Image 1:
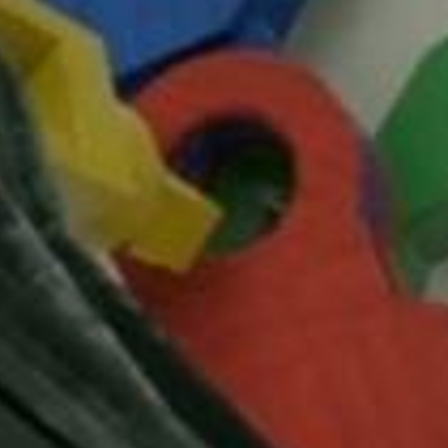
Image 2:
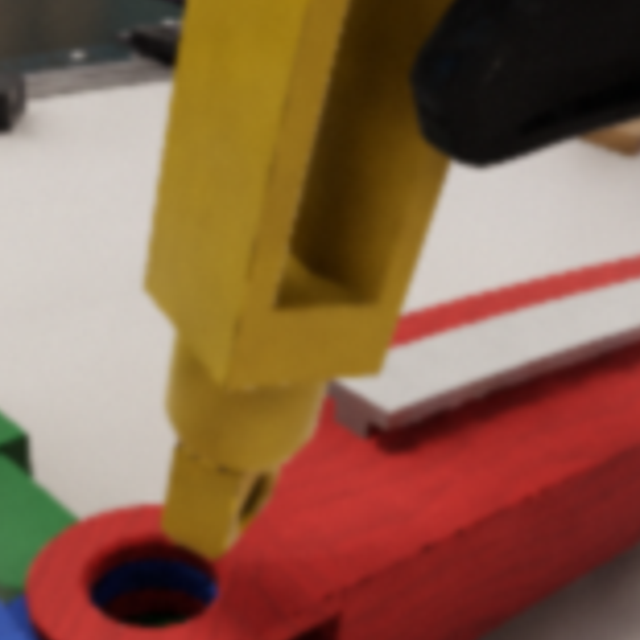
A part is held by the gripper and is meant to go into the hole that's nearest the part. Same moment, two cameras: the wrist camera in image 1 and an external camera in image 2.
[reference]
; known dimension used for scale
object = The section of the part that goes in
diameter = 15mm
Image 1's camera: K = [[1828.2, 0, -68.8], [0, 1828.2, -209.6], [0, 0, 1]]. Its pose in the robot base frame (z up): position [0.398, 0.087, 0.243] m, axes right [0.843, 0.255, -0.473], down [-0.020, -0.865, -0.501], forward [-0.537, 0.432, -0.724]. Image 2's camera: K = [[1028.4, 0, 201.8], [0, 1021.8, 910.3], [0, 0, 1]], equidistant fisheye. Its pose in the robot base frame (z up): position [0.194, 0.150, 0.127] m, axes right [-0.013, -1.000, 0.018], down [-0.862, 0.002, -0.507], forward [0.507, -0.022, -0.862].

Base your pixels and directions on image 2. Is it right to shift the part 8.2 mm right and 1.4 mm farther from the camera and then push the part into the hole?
Not yet. That move goes the wrong way. Tilt the part's tail end 7 degrees left and 4 degrees farther from the camera, pivoting on its leading end. Shift the part 8.2 mm left and 1.4 mm farther from the camera. Then push it straight in.
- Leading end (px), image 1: [168, 213]
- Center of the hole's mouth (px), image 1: [222, 179]
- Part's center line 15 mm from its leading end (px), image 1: [108, 185]
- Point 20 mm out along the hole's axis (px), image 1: [162, 121]
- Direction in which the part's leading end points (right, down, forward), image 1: [0.56, 0.38, 0.73]
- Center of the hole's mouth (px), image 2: [153, 578]
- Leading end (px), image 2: [214, 527]
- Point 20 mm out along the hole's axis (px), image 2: [150, 462]
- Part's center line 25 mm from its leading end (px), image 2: [248, 374]
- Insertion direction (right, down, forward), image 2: [-0.02, 0.51, 0.86]
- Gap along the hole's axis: 10.3 mm
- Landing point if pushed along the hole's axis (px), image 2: [212, 585]
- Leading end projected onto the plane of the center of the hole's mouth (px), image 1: [200, 241]
